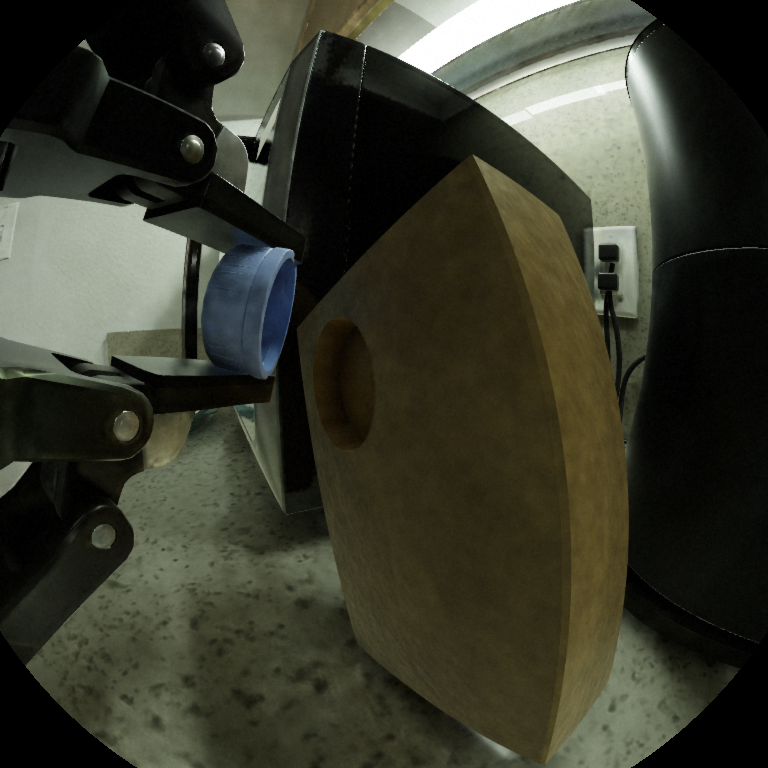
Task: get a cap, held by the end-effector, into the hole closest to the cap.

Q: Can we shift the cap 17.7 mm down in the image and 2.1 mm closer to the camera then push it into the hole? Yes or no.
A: No. Swing the cap's back end 13° down in the image and 26° closer to the camera, pivoting on its leading end. Then make that move, and slide it straight in.
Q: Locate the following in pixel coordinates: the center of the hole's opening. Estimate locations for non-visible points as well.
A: (338, 384)
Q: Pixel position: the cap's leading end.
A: (279, 314)
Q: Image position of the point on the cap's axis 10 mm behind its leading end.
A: (241, 307)
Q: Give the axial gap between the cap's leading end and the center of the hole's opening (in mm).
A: 14.5
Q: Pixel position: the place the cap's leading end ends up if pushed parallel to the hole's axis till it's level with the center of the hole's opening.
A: (333, 315)
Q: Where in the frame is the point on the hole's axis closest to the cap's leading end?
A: (283, 388)
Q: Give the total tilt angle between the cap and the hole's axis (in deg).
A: 29
